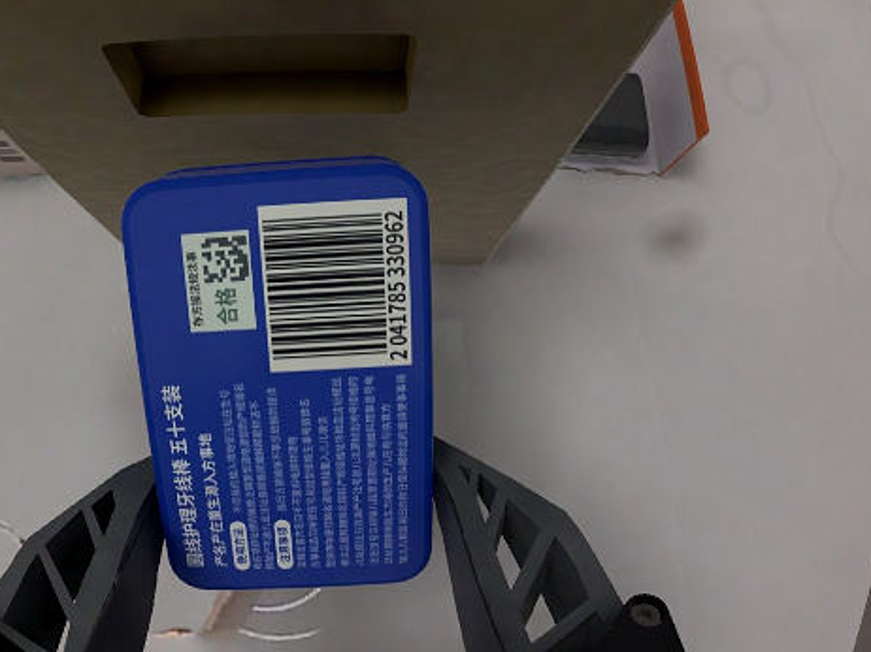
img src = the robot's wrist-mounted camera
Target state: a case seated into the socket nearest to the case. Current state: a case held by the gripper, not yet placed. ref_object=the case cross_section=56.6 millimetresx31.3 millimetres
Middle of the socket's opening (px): [263, 78]
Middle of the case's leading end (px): [274, 163]
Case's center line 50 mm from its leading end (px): [291, 405]
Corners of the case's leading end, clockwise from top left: [131, 180], [166, 169], [392, 153], [410, 160]
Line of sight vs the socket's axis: 62°
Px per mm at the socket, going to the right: 5.2
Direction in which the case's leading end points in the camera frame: [-0.07, -0.96, -0.28]
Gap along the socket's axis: 15.2 mm
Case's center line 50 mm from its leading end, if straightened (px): [267, 424]
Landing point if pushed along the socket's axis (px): [276, 94]
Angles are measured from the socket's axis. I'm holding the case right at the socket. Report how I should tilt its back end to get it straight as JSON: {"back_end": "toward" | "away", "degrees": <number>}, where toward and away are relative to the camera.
{"back_end": "toward", "degrees": 24}
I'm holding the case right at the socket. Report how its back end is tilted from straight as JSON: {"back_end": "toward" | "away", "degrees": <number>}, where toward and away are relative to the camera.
{"back_end": "away", "degrees": 24}
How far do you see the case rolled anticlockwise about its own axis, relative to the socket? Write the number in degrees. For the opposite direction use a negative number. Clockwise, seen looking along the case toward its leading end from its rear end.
-1
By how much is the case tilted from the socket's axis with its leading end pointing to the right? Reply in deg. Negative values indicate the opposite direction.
-6
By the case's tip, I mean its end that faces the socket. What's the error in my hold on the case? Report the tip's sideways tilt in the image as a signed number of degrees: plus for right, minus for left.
-6°
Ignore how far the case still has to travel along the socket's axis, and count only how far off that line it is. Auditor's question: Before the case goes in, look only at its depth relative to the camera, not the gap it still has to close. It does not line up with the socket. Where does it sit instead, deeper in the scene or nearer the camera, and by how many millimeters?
Deeper in the scene, 6.9 mm
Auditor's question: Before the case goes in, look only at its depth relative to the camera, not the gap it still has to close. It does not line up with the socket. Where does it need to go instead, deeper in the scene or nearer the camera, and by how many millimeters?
Nearer the camera, 6.9 mm
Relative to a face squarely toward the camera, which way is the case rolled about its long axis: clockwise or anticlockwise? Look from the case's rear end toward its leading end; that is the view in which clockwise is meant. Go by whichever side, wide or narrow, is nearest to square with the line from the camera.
Anticlockwise
